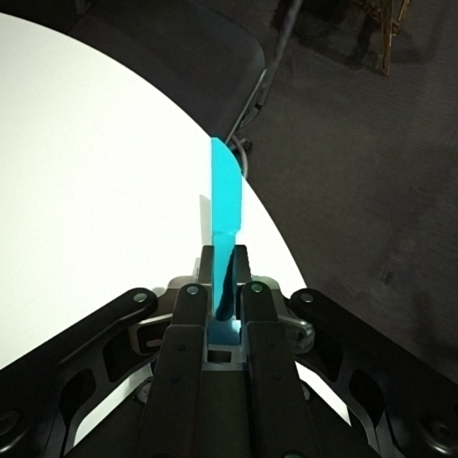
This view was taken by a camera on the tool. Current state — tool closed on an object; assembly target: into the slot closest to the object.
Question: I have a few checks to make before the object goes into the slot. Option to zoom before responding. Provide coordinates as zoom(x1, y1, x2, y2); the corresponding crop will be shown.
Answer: zoom(140, 230, 300, 390)
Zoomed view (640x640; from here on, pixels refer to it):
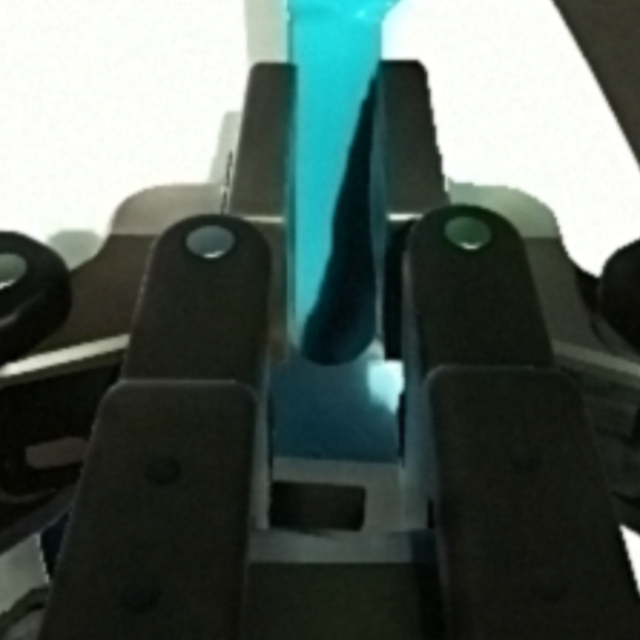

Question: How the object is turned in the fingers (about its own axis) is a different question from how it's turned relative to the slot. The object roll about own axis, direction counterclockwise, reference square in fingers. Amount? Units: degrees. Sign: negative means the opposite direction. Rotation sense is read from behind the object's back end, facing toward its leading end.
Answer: +6

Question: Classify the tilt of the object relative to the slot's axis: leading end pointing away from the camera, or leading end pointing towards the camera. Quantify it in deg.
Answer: towards, 4°

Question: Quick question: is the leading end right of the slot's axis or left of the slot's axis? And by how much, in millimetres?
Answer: right, 4.1 mm

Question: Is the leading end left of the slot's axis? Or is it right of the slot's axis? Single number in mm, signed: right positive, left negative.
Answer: +4.1

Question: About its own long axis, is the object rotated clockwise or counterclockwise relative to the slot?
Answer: counterclockwise

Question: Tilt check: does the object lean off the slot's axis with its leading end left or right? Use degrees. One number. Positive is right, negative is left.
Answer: 0
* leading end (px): (332, 361)
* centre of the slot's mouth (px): (306, 504)
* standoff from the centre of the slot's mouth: 27.1 mm
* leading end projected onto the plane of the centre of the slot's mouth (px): (332, 501)
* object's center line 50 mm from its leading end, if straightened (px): (333, 55)
